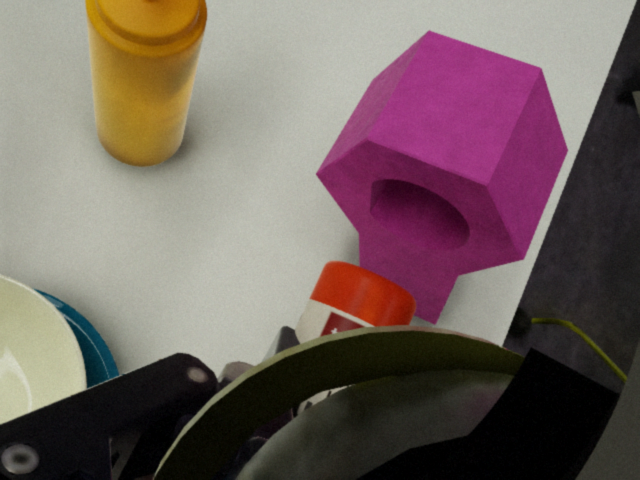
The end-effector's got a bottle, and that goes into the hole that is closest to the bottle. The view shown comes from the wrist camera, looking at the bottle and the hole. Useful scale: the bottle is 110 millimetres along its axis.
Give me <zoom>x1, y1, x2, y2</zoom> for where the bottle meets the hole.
<zoom>220, 140, 530, 450</zoom>
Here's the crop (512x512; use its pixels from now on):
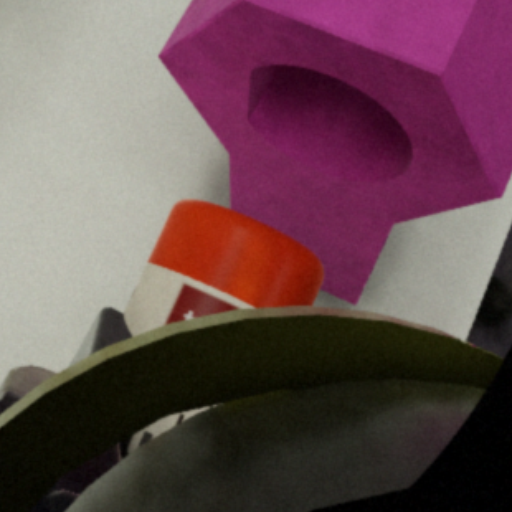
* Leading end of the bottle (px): [251, 229]
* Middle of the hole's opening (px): [321, 126]
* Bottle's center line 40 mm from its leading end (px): [164, 424]
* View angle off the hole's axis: 61°
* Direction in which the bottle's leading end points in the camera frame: [0.41, -0.89, 0.18]
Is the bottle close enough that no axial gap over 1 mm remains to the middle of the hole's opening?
No
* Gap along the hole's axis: 25.3 mm
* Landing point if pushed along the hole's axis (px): [304, 125]
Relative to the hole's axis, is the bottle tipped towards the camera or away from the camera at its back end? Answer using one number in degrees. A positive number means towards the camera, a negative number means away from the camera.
-13
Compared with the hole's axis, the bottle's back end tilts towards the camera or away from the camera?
Away
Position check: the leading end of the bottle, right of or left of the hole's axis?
Left
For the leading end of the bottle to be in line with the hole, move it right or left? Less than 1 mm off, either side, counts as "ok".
Right
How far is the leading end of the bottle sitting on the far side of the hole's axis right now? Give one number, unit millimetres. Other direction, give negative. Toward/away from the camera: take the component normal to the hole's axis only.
3.0
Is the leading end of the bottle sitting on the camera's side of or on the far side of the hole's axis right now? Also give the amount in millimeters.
Far side, 3.0 mm
